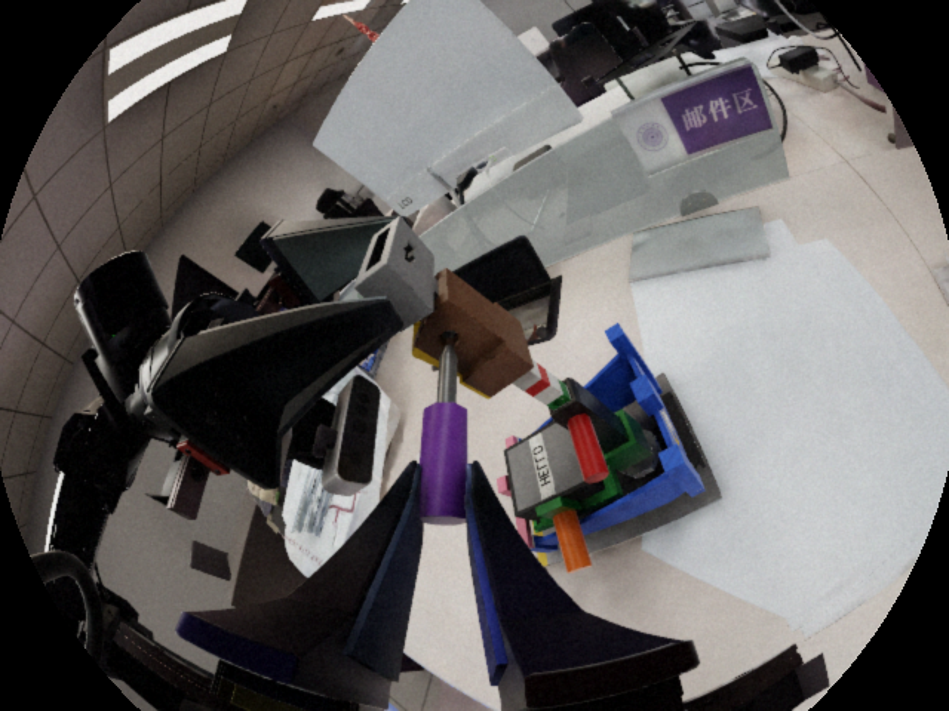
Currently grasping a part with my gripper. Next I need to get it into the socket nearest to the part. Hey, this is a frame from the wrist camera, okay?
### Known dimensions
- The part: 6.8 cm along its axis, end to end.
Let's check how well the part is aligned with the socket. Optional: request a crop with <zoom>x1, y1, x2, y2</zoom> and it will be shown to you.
<zoom>370, 260, 520, 410</zoom>
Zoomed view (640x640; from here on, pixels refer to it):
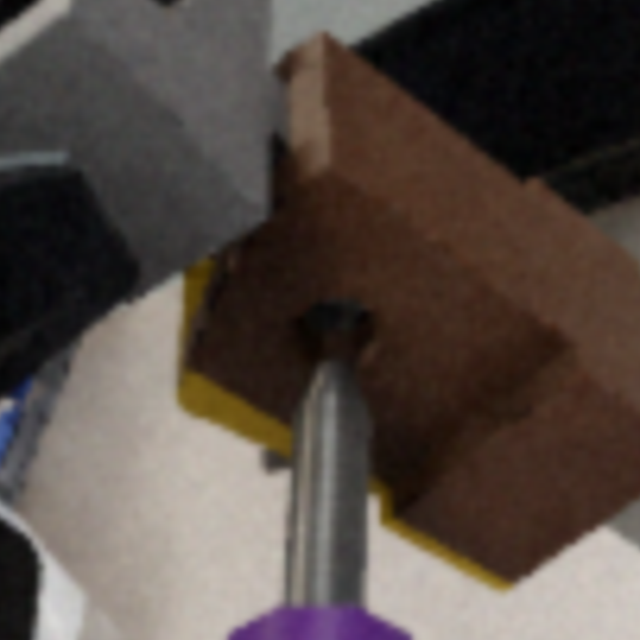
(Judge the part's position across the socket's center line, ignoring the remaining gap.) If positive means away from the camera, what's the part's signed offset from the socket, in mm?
+3 mm
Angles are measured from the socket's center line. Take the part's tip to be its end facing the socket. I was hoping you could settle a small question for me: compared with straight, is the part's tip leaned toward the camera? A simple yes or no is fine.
Yes
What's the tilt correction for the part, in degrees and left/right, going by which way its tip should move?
5° left
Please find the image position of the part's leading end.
(334, 370)
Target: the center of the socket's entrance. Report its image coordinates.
(335, 334)
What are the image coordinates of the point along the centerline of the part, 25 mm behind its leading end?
(324, 598)
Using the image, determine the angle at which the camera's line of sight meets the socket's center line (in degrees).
41°
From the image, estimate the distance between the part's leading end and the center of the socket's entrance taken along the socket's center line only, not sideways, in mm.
1 mm
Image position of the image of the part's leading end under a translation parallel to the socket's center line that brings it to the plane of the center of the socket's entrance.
(333, 362)
